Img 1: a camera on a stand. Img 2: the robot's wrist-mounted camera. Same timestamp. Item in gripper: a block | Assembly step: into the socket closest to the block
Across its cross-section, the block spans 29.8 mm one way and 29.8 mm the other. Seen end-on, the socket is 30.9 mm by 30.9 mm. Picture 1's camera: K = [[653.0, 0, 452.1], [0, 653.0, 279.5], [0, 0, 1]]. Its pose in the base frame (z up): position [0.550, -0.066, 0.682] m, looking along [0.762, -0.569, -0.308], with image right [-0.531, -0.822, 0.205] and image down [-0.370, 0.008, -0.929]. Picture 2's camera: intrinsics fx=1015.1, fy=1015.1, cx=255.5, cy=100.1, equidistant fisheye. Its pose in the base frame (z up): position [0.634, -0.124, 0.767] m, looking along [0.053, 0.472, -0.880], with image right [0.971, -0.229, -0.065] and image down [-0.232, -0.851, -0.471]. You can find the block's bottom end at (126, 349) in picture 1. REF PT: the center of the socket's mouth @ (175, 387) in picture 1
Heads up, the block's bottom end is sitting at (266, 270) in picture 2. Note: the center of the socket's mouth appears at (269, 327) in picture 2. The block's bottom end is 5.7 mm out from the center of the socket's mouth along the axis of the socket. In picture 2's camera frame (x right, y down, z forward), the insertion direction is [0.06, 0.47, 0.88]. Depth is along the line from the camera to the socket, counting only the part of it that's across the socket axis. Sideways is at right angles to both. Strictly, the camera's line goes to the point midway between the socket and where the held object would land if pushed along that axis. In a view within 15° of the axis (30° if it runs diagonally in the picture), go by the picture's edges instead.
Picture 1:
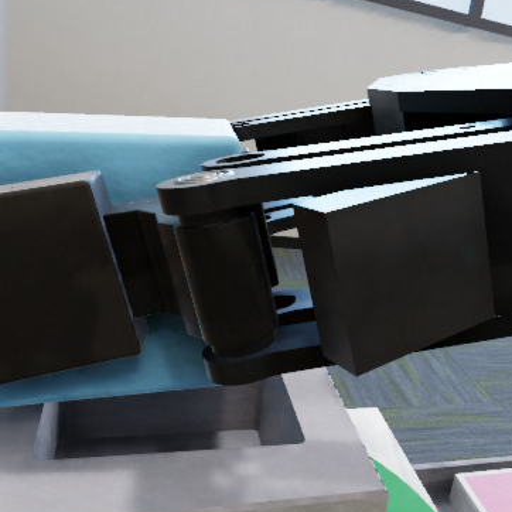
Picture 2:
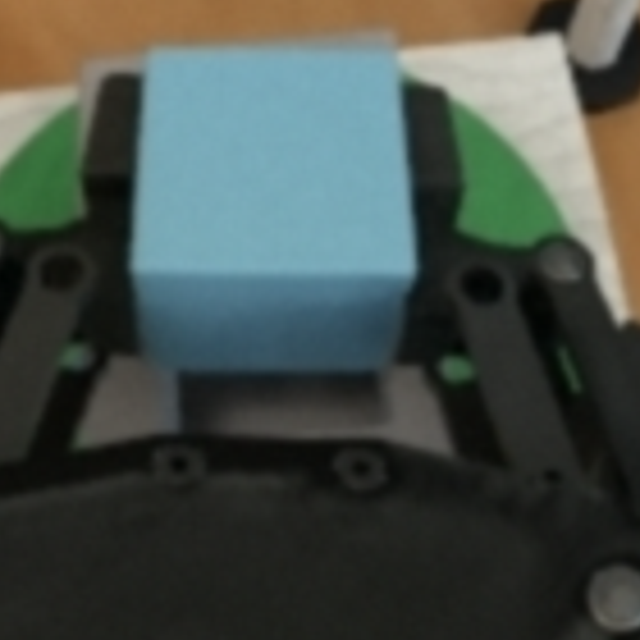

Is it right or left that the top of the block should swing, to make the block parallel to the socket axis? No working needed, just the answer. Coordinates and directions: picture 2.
left
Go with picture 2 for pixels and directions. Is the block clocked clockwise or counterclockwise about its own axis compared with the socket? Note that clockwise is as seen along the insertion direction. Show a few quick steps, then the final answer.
Across its bottom, its midline runs from (155, 269) to (376, 270)
Matched to the socket, that would run from (155, 276) to (375, 262)
So it's rolled about 4° clockwise
So: clockwise
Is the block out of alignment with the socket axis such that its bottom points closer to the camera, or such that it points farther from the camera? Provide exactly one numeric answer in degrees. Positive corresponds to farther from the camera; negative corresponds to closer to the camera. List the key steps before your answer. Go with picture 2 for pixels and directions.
Bottom at (266, 270)
20 mm back along its center line: (270, 195)
If it were straight, that would be at (257, 216)
The difference has a component of 18.1 px farther from the camera
At about 7.87 px/mm, that's 18.1 / 7.87 = 2.3 mm
Its top leans asin(2.3 / 20) = 7° that way, so its bottom points closer to the camera
So: -7
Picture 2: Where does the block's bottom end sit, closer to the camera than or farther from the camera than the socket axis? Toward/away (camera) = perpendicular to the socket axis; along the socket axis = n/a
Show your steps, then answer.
Picture 2: bottom at (266, 270), socket at (269, 327)
Picture 1: bottom at (126, 349), socket at (175, 387)
Let g be the gap along the axis, d the offset away from picture 2's camera, and s the offset to the right in picture 2
s ≈ 1.1 mm
In picture 2 it looks 7.6 mm out along the axis: 0.27 g + 0.96 d - 0.01 s = 7.6
In picture 1 it looks 4.9 mm out along the axis: 0.87 g - 0.09 d + 0.49 s = 4.9
Solving: g = 5.7 mm, d = 6.3 mm
So: farther
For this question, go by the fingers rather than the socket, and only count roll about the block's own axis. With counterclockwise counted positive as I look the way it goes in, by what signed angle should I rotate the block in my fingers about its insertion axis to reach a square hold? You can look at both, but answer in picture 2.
-2°
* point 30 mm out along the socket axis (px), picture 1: (192, 179)
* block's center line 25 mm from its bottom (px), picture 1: (109, 162)
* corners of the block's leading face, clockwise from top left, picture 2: (161, 175), (370, 176), (383, 373), (150, 372)
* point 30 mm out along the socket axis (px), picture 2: (254, 255)
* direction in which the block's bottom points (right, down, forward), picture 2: [-0.01, 0.58, 0.81]
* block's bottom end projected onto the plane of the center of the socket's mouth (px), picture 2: (268, 283)
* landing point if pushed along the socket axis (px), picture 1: (124, 386)
